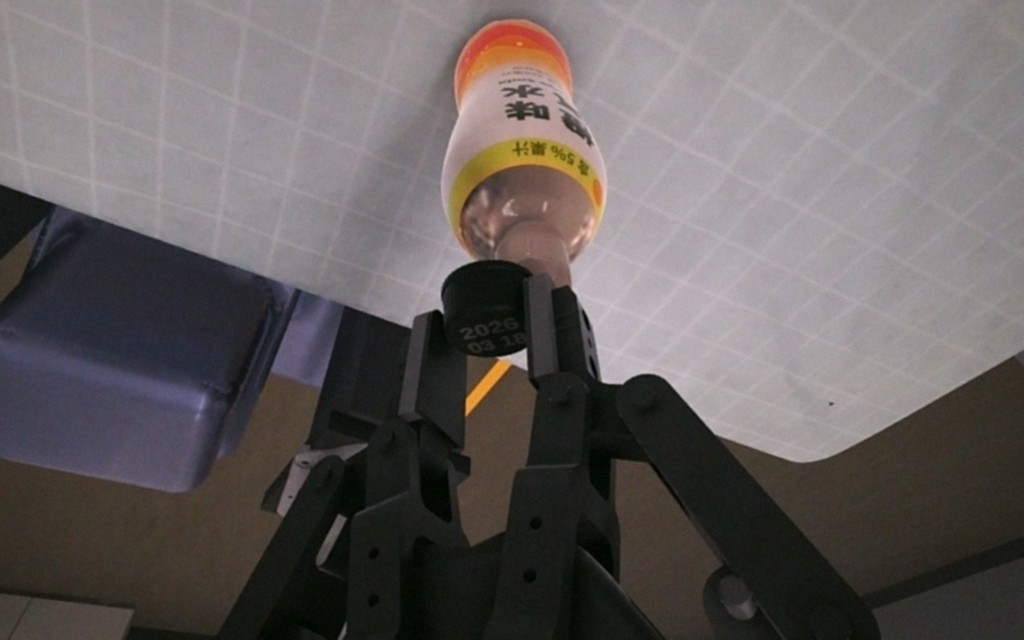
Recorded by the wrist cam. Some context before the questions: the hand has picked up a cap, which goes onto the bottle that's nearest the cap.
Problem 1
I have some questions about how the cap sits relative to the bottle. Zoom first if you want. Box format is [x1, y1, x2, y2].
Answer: [350, 110, 640, 400]
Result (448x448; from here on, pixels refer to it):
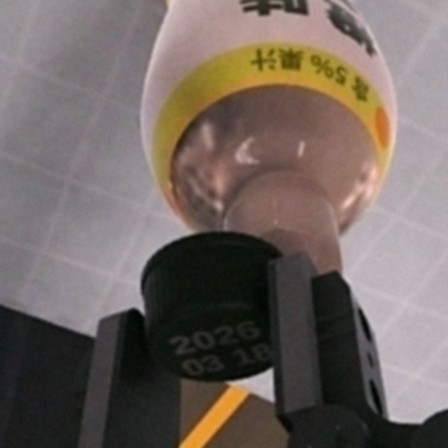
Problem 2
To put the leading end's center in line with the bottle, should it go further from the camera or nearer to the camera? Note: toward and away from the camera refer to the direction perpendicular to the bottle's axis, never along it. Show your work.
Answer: Leading end at (216, 279), bottle at (284, 275)
Gap along the axis ≈ 5.7 mm
Pushed straight on, it lands at (216, 261)
Its miss has a component of 17.6 px nearer to the camera
Scale that way ≈ 3.64 px/mm
Offset = 17.6 / 3.64 = 4.8 mm
So: Further
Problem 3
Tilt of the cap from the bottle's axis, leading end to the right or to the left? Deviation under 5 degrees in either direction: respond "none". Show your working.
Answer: Leading end at (216, 279)
10 mm back along its center line: (219, 319)
If it were straight, that would be at (216, 313)
The difference has a component of 1.7 px to the right
At about 5.13 px/mm, that's 1.7 / 5.13 = 0.3 mm
Its back end leans asin(0.3 / 10) = 2° that way, so its leading end points to the left
So: none
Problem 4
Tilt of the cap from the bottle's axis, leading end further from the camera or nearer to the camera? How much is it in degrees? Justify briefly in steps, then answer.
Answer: If it were straight, the cap would be seen about 41° from end-on
It's seen about 53° from end-on
Its back end leans 53 - 41 = 12° further from the camera, so its leading end points nearer to the camera
So: Nearer, 12 degrees
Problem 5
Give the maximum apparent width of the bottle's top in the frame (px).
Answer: 116 px
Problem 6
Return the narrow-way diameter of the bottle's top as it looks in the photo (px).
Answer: 89 px
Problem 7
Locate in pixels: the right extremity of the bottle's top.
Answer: (343, 271)
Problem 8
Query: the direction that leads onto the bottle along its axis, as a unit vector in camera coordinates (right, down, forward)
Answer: [-0.04, -0.70, 0.72]
